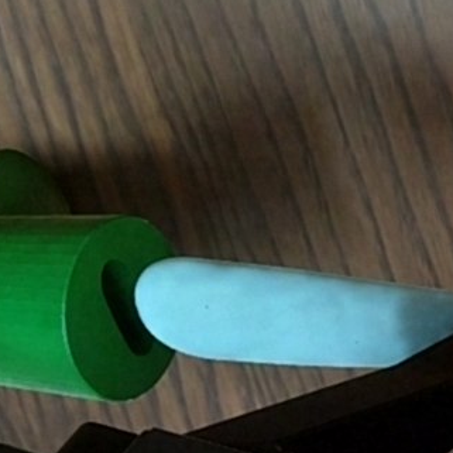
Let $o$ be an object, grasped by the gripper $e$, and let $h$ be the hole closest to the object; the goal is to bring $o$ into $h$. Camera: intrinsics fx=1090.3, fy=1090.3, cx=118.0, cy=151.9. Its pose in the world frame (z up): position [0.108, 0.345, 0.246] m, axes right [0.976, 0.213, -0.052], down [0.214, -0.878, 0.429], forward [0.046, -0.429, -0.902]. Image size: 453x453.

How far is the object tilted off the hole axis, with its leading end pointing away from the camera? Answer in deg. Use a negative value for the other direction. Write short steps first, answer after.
If it were straight, the object would be seen about 50° from end-on
It's seen about 57° from end-on
Its back end leans 57 - 50 = 7° further from the camera, so its leading end points nearer to the camera
Answer: -7
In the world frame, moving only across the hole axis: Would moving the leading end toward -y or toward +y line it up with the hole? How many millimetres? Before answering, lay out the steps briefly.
Move toward the bottom of the picture ≈ 1.1 mm, along [0.14, -0.82, 0.55]
Move further from the camera ≈ 11.0 mm, along [0.71, -0.31, -0.64]
y: 1.1 × -0.82 + 11.0 × -0.31 = -4.3 mm
Answer: -y, 4.3 mm
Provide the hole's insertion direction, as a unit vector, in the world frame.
[-0.69, -0.48, -0.54]
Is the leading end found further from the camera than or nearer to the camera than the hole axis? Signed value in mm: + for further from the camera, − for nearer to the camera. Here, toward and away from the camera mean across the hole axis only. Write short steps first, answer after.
Leading end at (140, 303), hole at (128, 308)
Gap along the axis ≈ 12.5 mm
Pushed straight in, it lands at (93, 300)
Its miss has a component of 35.5 px nearer to the camera
Scale that way ≈ 3.23 px/mm
Offset = 35.5 / 3.23 = 11.0 mm
Answer: -11.0
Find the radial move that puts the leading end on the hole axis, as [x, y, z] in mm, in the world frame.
[7.9, -4.3, -6.4]
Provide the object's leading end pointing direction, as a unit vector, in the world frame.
[-0.78, -0.42, -0.47]
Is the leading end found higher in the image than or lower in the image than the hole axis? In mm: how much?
Higher, 1.1 mm
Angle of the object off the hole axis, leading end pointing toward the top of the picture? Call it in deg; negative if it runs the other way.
1
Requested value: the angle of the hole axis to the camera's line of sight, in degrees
49 degrees
